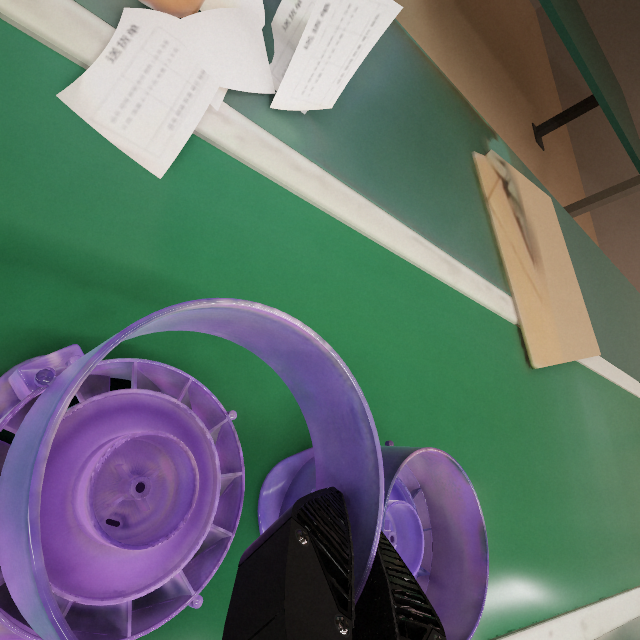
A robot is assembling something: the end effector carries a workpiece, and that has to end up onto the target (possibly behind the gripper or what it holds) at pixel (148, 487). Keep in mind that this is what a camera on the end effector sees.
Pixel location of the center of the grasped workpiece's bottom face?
(192, 477)

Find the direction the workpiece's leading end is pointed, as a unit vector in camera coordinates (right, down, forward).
[-0.60, 0.30, 0.74]

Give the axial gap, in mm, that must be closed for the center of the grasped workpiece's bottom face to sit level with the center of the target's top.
34.9 mm

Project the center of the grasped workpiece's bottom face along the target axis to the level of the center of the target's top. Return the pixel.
(156, 478)

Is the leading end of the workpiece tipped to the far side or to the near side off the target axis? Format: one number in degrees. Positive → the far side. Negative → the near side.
+5

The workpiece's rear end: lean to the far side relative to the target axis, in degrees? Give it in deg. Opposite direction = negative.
-5

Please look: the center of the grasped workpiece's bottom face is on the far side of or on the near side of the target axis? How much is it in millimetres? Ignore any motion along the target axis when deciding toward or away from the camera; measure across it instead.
3.3 mm to the far side

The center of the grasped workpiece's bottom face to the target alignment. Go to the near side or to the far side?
near side

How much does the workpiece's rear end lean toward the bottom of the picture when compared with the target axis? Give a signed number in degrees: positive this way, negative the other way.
0
